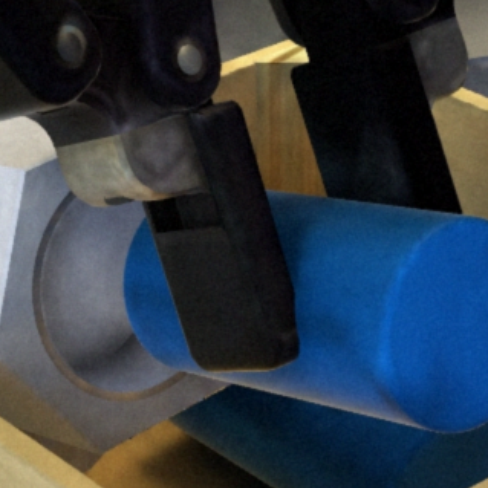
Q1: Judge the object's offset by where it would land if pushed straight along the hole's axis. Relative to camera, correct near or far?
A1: Near

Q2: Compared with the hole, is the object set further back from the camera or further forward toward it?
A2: Further back

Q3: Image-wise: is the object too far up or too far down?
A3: Too far up

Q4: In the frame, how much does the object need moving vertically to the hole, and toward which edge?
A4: 2.5 mm, toward the bottom edge
